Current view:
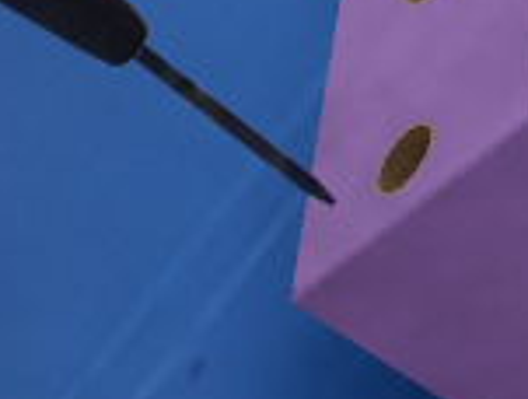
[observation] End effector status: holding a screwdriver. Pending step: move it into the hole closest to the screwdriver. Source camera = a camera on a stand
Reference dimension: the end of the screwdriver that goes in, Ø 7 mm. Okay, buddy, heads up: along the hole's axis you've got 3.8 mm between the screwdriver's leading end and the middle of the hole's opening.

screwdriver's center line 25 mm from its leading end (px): (134, 48)
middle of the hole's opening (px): (404, 159)
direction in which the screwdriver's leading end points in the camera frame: [0.69, 0.59, 0.42]
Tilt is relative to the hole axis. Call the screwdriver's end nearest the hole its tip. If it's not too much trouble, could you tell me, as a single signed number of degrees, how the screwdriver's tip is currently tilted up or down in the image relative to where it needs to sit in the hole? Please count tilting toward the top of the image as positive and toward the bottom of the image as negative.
-4°
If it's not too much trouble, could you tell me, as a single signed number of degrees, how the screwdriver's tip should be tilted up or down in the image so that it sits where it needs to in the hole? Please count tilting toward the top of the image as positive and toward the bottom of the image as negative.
+4°
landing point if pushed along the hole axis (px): (364, 224)
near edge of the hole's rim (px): (418, 167)
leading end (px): (334, 204)
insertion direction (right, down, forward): [0.72, 0.52, 0.46]
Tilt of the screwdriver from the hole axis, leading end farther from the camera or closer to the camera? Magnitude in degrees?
closer, 2°
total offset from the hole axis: 0.7 cm
